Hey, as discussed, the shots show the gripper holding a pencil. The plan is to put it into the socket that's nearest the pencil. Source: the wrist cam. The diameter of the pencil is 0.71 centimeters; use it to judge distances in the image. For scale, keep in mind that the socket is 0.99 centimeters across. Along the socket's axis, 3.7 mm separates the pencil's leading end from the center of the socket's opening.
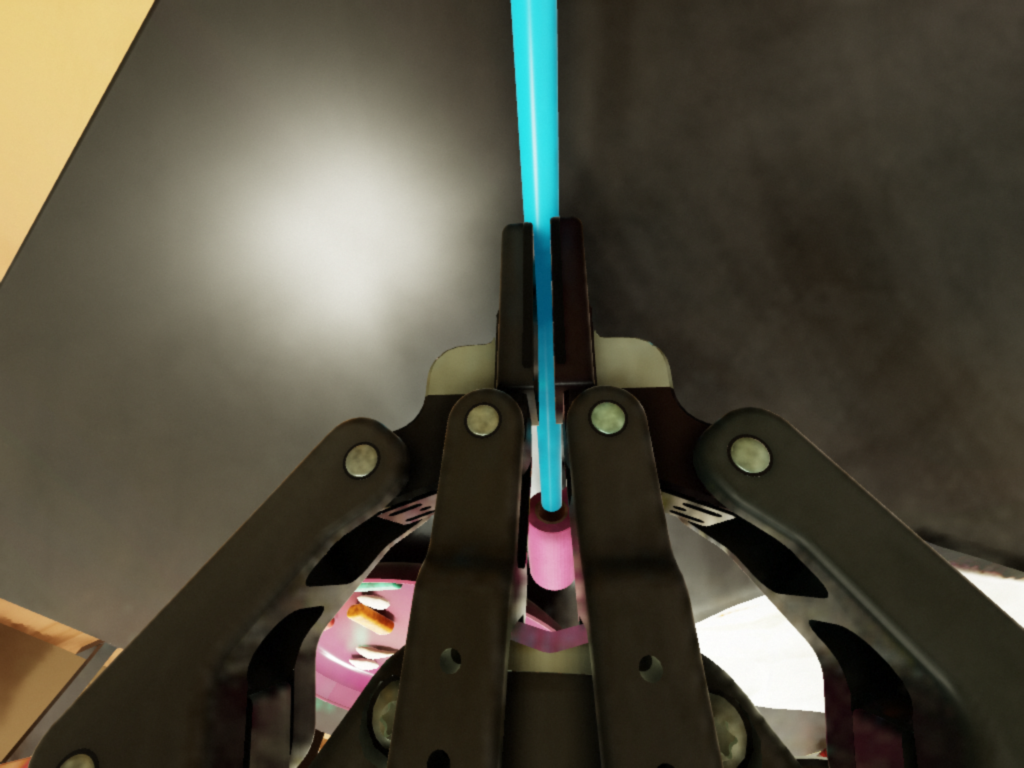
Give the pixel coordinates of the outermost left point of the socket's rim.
(537, 510)

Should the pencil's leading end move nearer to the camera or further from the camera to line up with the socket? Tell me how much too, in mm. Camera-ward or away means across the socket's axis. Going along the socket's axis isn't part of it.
0 mm

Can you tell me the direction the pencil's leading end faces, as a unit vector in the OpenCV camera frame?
[0.08, 0.78, 0.62]

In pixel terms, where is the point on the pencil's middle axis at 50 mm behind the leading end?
(547, 395)

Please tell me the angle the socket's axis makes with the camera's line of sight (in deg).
39°

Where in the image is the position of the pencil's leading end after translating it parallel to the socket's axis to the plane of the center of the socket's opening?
(551, 510)

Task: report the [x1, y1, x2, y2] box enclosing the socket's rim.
[537, 499, 565, 521]

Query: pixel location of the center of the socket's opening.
(551, 510)

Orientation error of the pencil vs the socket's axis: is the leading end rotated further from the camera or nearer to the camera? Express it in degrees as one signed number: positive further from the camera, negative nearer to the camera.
+5

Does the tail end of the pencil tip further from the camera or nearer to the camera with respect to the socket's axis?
nearer

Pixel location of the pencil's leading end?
(551, 503)

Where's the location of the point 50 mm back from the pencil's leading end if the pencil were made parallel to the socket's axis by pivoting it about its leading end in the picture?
(547, 386)
